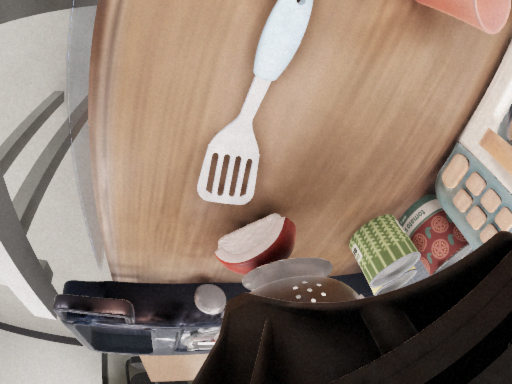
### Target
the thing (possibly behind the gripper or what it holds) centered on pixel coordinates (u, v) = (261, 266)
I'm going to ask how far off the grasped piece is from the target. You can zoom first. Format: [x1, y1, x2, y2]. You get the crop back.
[210, 200, 340, 330]
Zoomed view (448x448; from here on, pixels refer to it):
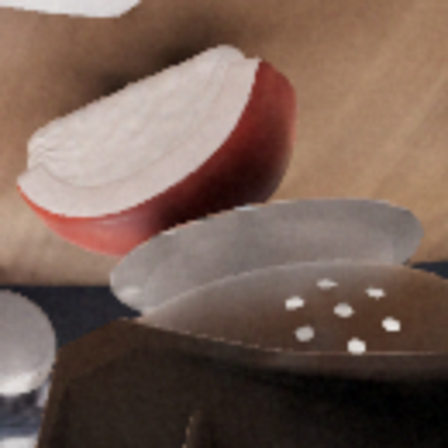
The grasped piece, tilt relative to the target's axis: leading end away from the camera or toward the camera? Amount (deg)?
toward, 3°
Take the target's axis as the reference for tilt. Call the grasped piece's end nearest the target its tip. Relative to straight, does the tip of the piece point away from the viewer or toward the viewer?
toward
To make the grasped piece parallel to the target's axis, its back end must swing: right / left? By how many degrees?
right, 8°
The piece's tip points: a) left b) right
b
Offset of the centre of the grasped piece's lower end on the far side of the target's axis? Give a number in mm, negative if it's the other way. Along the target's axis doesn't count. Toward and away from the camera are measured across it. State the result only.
3.6
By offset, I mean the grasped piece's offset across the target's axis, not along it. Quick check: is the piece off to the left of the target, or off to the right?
It's off to the right.
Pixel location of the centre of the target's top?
[176, 227]
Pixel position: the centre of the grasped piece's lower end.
[268, 264]
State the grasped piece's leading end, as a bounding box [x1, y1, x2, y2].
[110, 192, 420, 317]
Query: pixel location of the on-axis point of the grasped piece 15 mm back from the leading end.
[281, 337]
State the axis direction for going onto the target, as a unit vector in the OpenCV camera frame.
[-0.23, -0.67, 0.70]
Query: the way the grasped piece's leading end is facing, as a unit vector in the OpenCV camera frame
[-0.10, -0.75, 0.66]
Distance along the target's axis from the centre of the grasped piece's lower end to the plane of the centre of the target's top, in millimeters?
12.1 mm
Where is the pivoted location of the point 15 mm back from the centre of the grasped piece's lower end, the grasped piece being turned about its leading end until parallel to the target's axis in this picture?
[292, 333]
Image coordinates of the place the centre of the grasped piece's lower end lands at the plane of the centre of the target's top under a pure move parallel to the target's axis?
[249, 213]
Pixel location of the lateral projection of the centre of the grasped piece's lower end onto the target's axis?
[191, 281]
